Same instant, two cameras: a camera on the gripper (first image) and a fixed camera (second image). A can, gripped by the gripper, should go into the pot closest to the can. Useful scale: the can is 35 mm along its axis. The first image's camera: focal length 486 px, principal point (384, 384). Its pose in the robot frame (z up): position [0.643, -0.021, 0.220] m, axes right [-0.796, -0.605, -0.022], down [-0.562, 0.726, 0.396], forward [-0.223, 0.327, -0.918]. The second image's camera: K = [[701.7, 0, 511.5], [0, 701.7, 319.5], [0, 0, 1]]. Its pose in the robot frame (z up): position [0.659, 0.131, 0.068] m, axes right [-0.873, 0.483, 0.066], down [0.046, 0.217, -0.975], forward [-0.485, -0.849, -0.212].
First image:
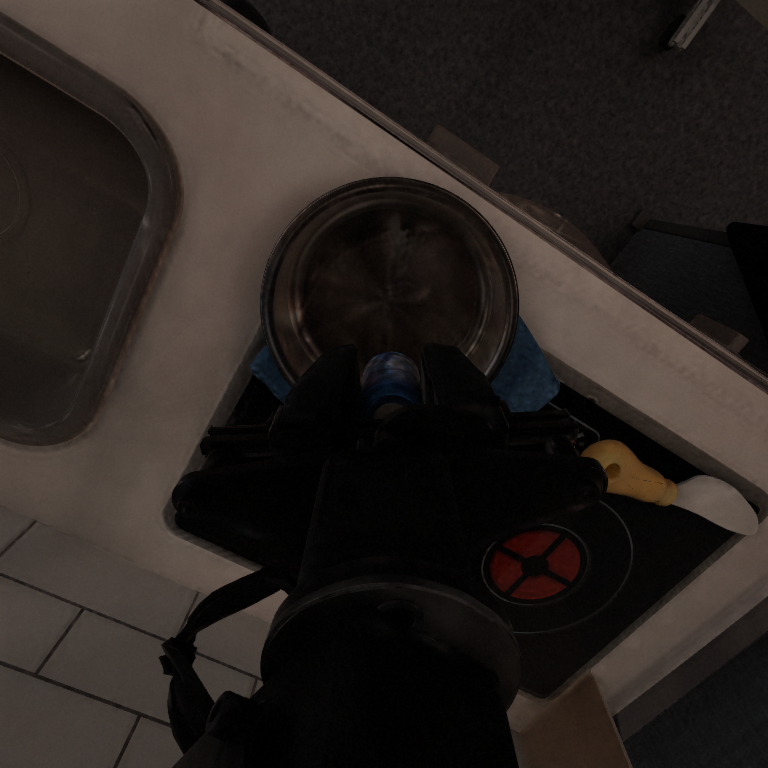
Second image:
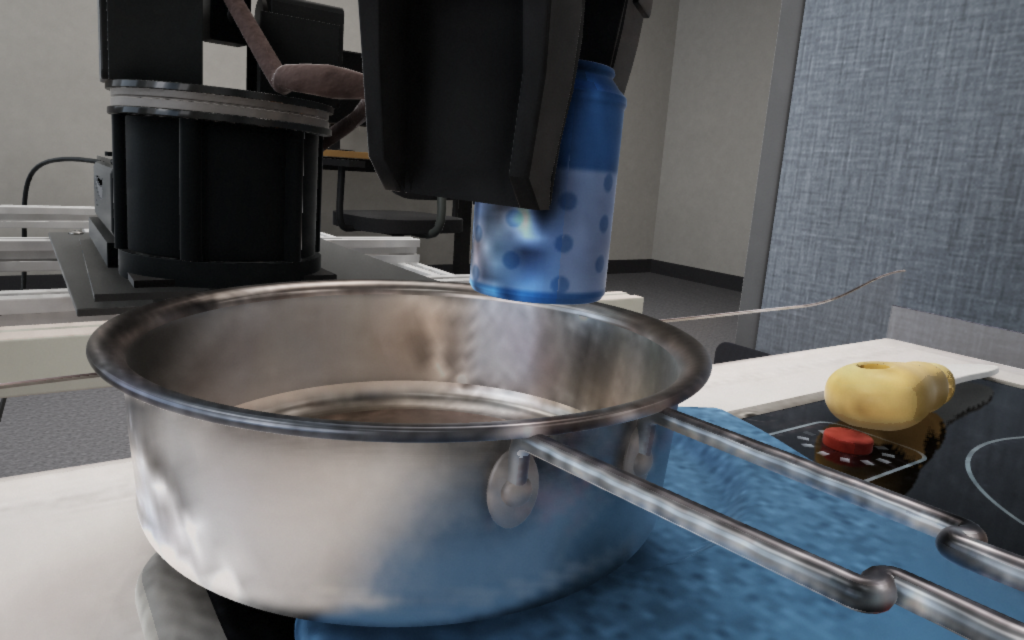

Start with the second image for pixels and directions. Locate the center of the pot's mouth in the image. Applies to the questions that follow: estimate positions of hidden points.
(415, 326)

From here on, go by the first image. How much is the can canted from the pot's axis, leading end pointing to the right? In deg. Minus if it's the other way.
-1

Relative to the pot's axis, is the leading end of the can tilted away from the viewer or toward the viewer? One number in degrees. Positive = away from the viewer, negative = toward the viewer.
0

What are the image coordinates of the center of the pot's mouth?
(388, 316)

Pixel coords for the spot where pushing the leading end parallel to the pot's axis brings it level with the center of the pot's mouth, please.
(391, 369)

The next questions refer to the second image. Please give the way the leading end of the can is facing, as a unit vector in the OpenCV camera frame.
[-0.08, 0.98, 0.20]

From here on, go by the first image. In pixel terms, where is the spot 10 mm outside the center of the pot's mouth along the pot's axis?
(388, 324)

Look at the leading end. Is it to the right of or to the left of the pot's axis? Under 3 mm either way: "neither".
neither

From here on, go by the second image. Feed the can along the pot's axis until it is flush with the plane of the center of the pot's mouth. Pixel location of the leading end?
(532, 345)

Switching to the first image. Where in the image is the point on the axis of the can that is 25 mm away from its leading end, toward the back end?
(391, 406)

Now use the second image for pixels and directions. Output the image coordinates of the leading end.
(536, 292)

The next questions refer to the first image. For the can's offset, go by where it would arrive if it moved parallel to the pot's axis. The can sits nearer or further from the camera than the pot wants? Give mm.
Further, 21.5 mm.

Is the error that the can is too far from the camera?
Yes

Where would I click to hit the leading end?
(391, 377)

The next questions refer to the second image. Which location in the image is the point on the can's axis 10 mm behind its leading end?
(541, 229)

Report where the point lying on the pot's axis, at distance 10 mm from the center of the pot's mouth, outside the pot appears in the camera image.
(417, 269)
